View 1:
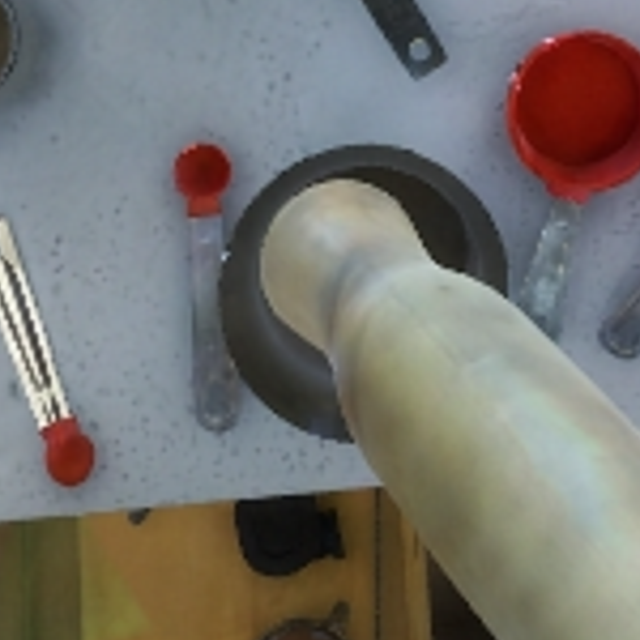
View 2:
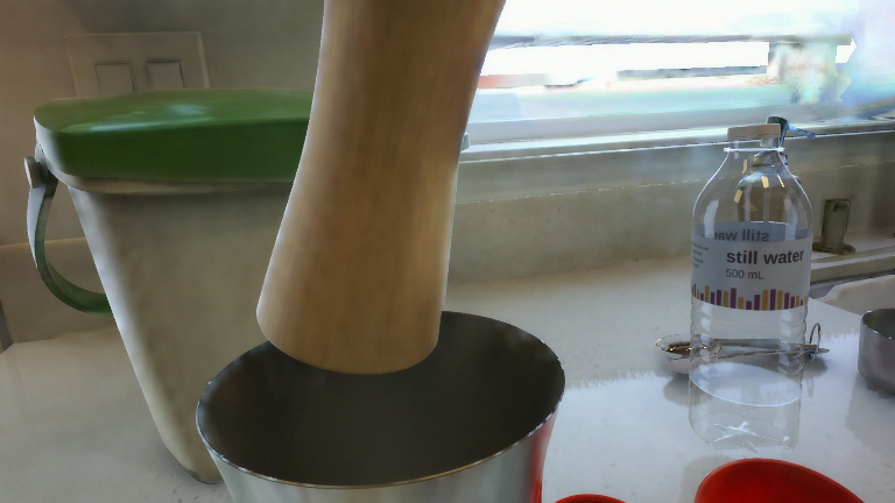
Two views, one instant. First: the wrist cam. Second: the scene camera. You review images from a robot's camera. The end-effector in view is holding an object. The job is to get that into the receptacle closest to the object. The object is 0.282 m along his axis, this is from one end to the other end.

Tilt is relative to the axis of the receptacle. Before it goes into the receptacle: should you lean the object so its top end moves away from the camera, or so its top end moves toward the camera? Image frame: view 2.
away
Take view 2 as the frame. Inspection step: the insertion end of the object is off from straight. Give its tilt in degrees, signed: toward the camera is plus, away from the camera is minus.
-9°
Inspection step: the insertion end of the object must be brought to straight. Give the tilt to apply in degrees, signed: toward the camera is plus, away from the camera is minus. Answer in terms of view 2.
9°
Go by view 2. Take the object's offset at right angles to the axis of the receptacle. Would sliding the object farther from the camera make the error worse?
Yes
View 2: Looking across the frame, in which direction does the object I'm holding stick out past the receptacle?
To the left.
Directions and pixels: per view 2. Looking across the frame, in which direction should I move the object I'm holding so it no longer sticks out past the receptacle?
To the right.
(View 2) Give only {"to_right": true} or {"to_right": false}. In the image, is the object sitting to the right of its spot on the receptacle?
{"to_right": false}
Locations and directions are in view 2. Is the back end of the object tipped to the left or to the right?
right
